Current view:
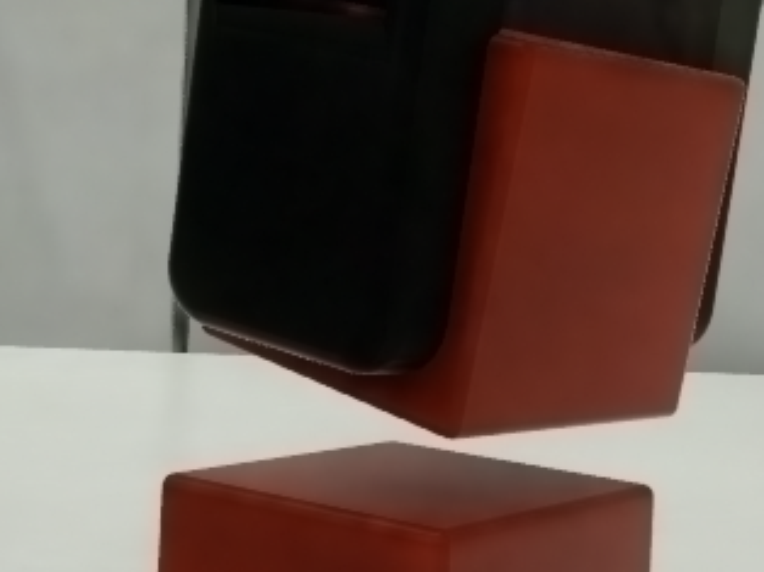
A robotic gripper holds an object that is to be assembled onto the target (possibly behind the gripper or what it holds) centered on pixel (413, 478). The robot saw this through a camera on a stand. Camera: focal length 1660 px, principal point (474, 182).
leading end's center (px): (440, 376)
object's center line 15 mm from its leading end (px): (479, 176)
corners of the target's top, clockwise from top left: (155, 472), (391, 437), (661, 484), (443, 533)
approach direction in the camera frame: [-0.05, 1.00, 0.00]
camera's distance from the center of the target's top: 12.1 cm
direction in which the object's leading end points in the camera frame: [-0.19, 0.98, 0.11]
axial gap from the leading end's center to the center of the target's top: 7.1 mm
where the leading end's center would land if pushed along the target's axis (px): (435, 473)
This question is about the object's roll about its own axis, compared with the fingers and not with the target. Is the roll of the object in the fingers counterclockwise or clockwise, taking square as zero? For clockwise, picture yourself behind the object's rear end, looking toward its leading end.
counterclockwise
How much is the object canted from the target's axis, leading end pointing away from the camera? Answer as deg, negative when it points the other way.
6
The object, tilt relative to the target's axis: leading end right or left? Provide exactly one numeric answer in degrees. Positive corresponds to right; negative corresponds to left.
-8
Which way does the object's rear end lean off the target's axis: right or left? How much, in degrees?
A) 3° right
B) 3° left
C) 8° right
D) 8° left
C
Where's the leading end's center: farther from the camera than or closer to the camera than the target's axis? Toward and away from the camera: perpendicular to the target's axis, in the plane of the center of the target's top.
farther
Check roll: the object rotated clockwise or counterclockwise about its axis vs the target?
clockwise
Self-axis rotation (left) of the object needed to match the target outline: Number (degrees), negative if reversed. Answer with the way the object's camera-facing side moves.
-4
